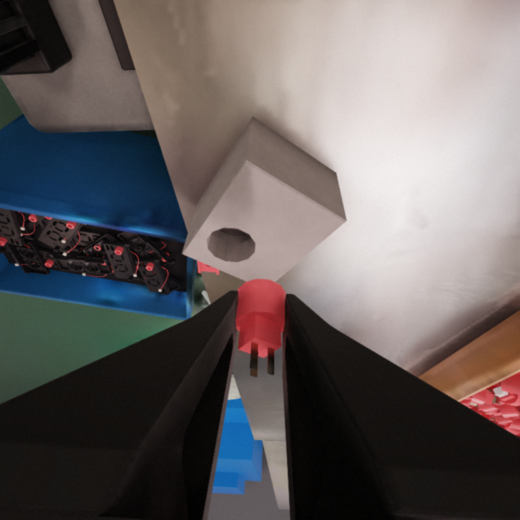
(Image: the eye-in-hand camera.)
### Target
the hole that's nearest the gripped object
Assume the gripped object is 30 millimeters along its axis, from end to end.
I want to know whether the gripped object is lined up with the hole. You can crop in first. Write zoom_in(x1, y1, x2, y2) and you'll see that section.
zoom_in(140, 190, 420, 470)
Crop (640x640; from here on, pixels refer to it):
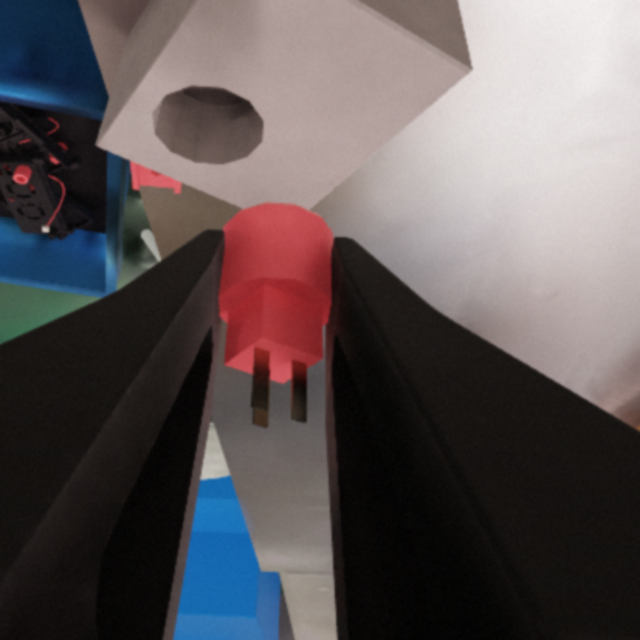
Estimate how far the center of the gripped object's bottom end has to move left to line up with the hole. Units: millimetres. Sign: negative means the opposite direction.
14
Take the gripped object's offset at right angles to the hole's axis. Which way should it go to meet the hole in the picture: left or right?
Left
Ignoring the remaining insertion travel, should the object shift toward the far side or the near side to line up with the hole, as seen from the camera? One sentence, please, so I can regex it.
It should shift toward the far side.
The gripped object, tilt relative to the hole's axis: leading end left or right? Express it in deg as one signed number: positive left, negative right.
1
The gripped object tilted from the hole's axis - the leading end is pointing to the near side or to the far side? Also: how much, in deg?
far side, 1 degree
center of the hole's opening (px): (208, 127)
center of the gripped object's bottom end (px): (277, 233)
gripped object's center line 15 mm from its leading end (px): (274, 319)
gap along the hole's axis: 30 mm
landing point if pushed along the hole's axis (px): (284, 101)
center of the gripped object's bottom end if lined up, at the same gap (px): (188, 256)
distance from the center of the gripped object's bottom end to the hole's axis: 17 mm
